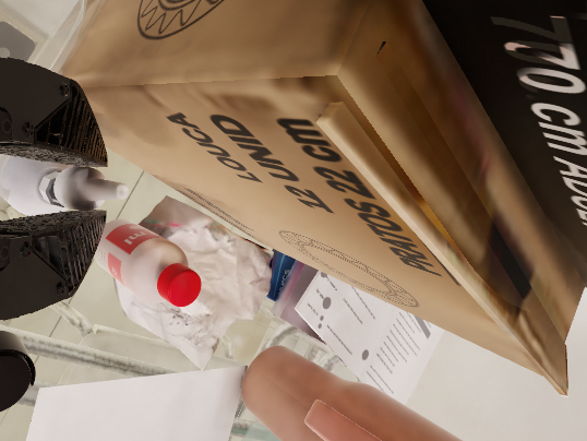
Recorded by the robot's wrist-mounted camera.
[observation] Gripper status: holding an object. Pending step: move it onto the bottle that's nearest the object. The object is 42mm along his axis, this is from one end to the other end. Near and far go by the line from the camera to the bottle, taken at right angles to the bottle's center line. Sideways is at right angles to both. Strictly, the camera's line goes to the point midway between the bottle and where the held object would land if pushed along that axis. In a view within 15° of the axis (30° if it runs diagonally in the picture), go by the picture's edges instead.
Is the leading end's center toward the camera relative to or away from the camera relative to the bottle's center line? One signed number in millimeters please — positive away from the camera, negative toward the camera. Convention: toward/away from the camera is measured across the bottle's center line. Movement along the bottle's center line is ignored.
3

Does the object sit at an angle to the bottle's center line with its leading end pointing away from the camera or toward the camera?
Toward

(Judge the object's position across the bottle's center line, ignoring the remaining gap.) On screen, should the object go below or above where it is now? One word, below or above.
below

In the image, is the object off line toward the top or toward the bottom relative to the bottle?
Toward the top

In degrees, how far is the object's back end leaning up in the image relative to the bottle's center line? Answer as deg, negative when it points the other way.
9.9

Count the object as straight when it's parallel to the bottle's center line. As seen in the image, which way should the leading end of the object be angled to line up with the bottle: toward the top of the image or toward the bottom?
top

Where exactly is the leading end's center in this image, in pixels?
(74, 187)

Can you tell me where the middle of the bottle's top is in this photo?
(62, 191)

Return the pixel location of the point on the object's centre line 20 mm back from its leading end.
(95, 189)

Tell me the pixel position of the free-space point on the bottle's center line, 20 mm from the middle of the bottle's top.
(77, 199)

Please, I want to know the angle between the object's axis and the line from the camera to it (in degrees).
24.4

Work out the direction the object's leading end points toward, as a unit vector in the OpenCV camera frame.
[-0.72, -0.05, 0.70]

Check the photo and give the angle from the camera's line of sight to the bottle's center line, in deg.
18.6

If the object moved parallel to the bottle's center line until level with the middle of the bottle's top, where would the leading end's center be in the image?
(73, 187)

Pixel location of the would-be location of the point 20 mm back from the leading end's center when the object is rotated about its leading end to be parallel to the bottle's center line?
(89, 195)

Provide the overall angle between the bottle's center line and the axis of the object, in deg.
10.2
